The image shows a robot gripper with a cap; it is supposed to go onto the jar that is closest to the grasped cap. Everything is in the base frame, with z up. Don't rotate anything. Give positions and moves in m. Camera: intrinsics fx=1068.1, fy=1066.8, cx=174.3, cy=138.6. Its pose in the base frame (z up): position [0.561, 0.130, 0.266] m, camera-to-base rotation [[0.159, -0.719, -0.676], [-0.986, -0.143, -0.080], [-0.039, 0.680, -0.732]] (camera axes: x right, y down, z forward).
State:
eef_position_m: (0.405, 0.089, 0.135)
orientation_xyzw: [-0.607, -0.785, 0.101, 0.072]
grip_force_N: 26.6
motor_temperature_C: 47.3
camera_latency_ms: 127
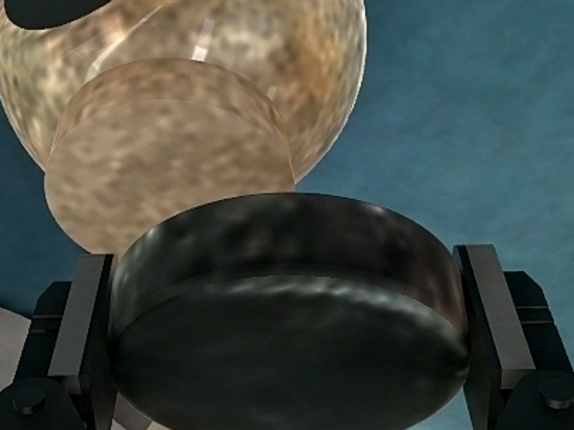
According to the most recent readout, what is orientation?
[-0.607, -0.785, 0.101, 0.072]
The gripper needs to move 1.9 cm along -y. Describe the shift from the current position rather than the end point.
(0.000, -0.019, 0.000)
